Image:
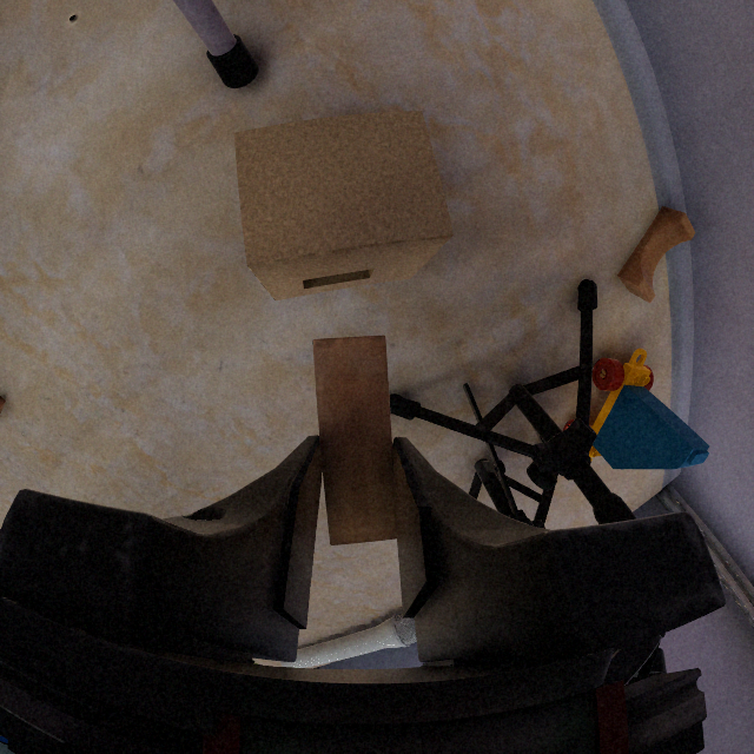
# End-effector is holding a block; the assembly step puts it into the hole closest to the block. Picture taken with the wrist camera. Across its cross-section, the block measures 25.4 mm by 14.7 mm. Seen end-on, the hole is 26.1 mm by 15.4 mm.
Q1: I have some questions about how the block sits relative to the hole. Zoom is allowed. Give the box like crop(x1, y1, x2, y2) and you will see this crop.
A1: crop(130, 260, 510, 640)
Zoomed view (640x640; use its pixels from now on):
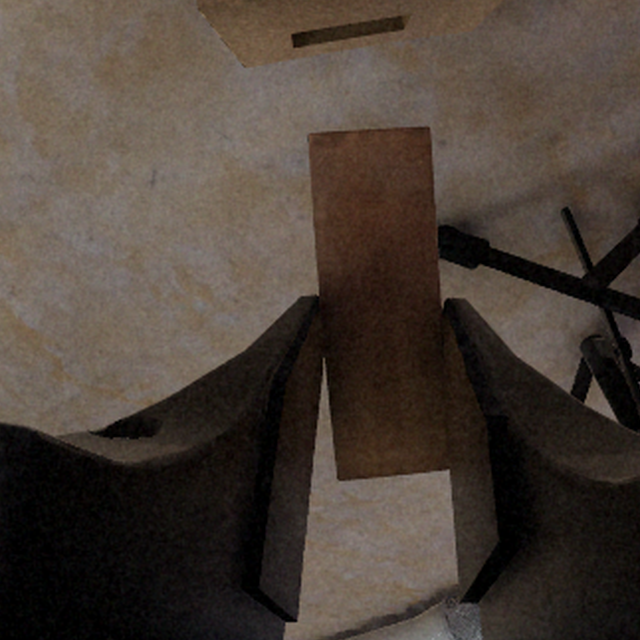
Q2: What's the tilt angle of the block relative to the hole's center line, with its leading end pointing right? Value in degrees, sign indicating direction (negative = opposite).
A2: 7
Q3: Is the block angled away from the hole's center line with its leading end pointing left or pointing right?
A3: Right
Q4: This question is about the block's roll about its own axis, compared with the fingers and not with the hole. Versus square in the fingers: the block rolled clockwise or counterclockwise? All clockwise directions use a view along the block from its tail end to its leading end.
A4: Clockwise
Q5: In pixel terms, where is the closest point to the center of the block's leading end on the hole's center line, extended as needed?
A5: x=367, y=131
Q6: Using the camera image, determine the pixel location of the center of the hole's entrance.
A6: x=350, y=31
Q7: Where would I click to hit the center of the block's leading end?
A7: x=367, y=131
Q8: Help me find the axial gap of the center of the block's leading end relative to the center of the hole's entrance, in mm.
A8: 22.5
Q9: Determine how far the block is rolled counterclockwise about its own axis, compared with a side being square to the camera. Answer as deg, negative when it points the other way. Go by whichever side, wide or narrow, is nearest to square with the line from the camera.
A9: -3
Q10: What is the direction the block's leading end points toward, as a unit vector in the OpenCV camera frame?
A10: [-0.06, -1.00, -0.04]
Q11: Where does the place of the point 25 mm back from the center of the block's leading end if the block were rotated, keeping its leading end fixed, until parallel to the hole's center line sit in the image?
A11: x=388, y=245
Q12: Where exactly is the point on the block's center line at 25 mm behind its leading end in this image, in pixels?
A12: x=375, y=247
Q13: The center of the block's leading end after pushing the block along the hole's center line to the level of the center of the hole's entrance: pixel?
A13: x=349, y=30
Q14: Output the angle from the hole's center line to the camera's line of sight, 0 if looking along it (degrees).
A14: 78
